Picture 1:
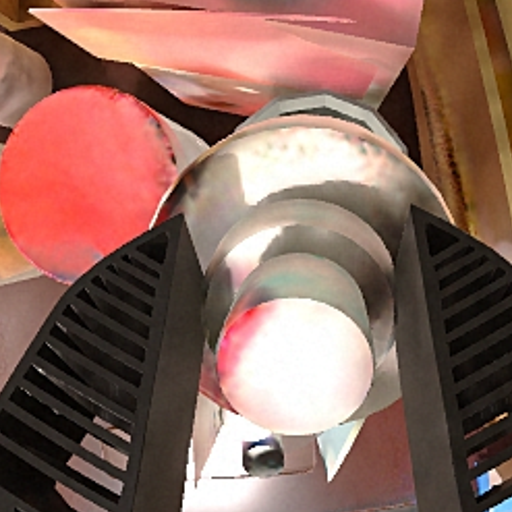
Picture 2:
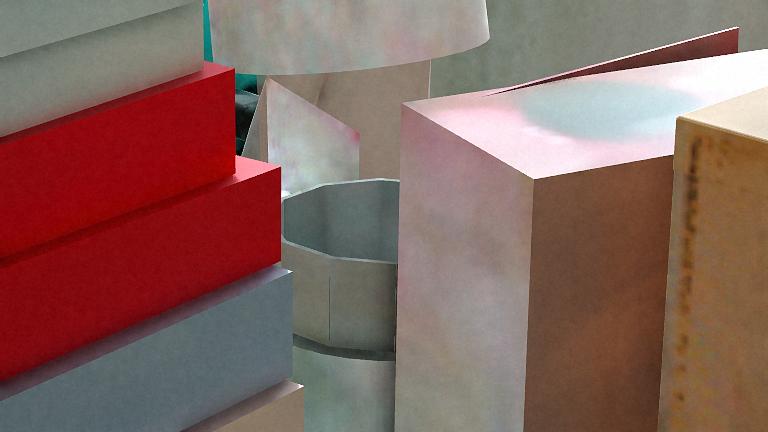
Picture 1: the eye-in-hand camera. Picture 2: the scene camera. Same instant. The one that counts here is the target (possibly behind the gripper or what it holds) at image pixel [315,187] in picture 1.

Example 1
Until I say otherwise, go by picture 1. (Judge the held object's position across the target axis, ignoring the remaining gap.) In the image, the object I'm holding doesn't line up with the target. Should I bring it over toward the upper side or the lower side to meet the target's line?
upper
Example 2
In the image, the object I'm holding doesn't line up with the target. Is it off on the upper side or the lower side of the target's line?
lower
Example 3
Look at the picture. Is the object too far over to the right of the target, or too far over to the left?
left
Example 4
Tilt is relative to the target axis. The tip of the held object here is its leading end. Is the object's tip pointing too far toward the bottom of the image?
No
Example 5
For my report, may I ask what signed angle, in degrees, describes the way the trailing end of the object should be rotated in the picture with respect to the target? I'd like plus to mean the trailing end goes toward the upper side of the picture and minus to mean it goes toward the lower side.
+10°
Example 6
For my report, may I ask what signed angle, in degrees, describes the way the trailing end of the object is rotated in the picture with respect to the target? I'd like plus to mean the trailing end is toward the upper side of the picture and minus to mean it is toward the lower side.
-10°
